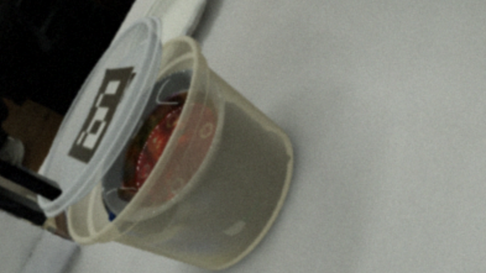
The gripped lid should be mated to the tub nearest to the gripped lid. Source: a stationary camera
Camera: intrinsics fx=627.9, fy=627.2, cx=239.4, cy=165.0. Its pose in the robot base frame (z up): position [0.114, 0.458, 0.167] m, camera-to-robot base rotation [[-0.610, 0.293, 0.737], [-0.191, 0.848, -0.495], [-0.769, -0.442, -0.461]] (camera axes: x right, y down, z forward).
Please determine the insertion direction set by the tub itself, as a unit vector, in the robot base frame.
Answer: [0.00, 0.00, -1.00]

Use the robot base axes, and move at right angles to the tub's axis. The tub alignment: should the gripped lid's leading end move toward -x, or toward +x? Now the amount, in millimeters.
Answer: 27.2 mm -x

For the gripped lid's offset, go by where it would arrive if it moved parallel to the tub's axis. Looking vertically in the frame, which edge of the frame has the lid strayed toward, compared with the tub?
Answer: The top edge

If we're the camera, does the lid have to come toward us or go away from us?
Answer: toward us

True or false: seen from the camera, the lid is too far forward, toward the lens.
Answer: False

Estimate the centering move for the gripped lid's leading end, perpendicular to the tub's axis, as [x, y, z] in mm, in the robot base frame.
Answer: [-27.2, 19.4, 0.0]

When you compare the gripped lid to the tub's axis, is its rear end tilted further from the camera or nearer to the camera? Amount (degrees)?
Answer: 1.5° further

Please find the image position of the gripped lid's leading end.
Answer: (109,119)

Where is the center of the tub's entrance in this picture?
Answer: (127,135)

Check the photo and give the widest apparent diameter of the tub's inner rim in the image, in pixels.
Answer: 221

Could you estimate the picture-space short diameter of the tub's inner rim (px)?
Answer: 67

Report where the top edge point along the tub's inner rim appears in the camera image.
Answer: (180,39)

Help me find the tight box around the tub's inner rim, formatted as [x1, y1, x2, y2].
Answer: [69, 40, 192, 235]

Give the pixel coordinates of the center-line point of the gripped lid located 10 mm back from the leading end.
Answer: (92,110)

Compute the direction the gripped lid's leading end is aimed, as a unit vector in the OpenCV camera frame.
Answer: [0.78, 0.44, 0.44]

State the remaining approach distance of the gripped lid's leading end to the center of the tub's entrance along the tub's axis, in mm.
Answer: 2.6 mm

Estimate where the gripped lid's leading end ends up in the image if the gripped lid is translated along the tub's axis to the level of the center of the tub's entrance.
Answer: (113,122)

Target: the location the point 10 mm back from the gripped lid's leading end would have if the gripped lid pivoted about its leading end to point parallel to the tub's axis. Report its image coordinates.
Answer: (92,110)
